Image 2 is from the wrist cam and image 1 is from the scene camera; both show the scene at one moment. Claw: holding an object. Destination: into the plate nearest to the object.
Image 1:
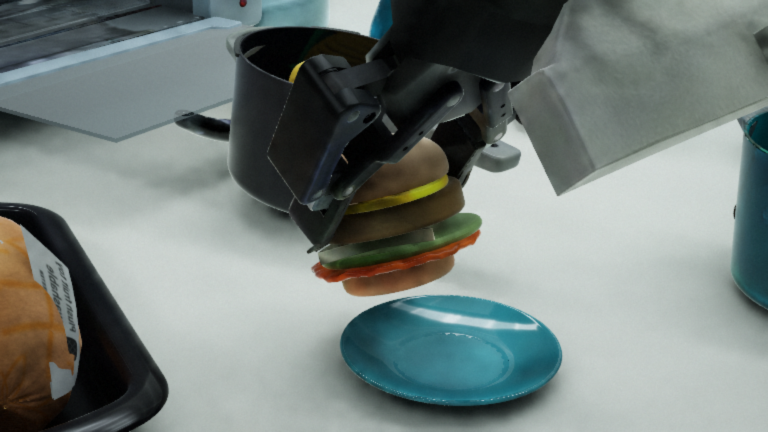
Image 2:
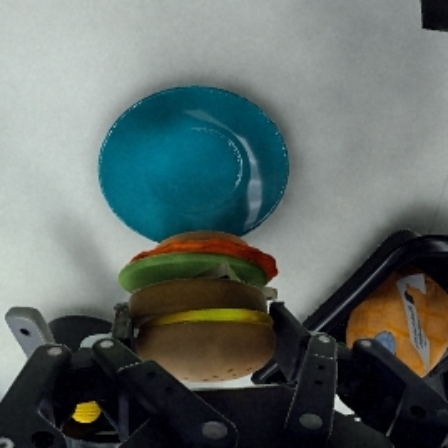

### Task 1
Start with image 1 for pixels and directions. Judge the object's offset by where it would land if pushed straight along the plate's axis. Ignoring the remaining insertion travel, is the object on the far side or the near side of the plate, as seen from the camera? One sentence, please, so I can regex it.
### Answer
It is on the far side.
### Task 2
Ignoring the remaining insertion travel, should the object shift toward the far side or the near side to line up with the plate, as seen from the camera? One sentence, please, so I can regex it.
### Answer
It should shift toward the near side.
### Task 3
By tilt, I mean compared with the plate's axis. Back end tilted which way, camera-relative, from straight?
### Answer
Away from the camera.
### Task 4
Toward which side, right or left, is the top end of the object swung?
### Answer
left
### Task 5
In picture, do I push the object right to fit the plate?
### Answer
Yes
